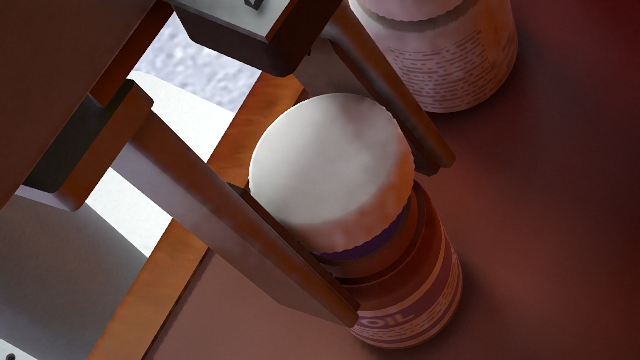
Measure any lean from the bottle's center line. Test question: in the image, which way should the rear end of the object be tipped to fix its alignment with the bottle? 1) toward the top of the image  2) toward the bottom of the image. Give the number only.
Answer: 2
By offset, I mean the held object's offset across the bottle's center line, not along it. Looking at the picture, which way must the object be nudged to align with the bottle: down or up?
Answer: Down
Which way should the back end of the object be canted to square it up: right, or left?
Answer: It should be canted right.
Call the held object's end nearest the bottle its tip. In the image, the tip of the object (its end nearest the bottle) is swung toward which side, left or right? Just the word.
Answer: right
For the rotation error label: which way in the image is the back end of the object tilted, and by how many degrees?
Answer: Left, 6°
